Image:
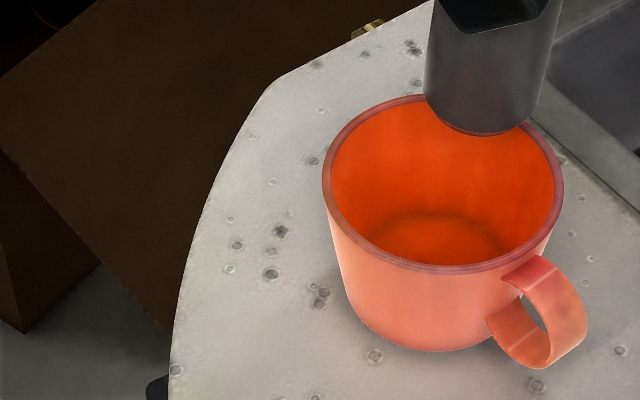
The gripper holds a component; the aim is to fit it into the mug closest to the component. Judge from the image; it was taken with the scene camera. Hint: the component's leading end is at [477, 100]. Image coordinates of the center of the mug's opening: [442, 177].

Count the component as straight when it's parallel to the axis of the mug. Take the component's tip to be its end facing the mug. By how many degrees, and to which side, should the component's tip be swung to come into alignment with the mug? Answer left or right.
3 degrees, right
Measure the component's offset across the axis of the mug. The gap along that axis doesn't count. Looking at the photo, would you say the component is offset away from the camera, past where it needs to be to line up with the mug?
Yes
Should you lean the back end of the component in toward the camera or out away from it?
away
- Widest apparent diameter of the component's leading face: 103 px
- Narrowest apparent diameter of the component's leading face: 75 px
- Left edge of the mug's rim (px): [331, 165]
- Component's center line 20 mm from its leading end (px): [489, 41]
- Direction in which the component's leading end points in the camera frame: [-0.06, 0.62, 0.78]
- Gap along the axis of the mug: 5.9 mm
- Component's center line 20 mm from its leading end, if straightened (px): [485, 39]
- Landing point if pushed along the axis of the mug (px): [475, 117]
